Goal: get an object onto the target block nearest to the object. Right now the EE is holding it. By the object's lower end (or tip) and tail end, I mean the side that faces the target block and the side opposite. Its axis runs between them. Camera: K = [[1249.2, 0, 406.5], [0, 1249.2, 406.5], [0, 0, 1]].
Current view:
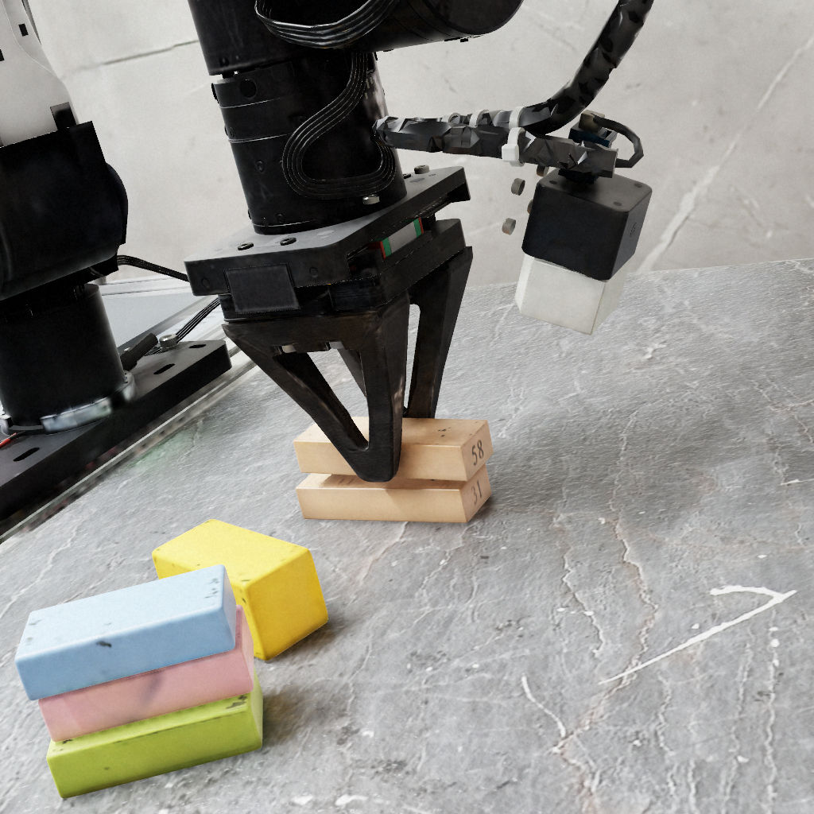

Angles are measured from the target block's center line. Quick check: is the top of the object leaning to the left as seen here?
No.

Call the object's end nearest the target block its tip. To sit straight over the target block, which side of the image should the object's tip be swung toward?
Right

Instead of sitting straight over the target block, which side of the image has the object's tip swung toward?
Left

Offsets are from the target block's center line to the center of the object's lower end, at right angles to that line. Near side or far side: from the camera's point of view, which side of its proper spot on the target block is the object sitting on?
Near side

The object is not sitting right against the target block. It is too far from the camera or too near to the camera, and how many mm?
Too near to the camera, by 5.9 mm.

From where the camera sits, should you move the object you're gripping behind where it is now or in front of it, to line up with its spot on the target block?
Behind

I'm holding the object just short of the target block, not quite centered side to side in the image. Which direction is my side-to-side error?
Rightward.

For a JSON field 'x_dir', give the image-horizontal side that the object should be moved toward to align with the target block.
left
